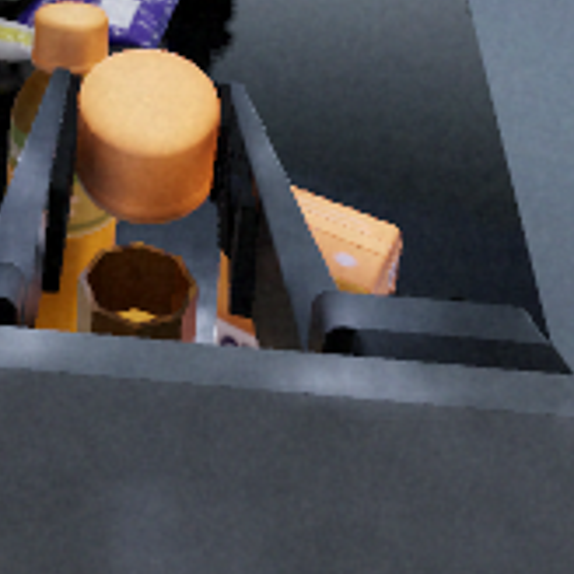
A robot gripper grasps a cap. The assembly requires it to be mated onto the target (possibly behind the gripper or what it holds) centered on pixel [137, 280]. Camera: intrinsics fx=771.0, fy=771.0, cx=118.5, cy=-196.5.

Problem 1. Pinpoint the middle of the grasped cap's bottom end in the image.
[144, 161]

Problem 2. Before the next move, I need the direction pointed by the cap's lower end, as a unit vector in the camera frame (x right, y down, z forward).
[-0.04, 0.91, 0.41]

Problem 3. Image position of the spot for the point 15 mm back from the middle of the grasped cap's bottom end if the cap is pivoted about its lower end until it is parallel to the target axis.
[148, 95]

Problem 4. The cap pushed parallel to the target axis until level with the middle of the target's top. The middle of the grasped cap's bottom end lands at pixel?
[138, 259]

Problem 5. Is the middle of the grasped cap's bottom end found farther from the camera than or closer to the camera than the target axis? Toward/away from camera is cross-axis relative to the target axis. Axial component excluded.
Farther

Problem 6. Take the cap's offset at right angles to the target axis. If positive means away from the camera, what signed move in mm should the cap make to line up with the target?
-7 mm

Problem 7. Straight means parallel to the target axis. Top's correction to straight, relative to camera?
18.7° away from the camera.

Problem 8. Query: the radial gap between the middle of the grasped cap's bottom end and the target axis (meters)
0.007 m
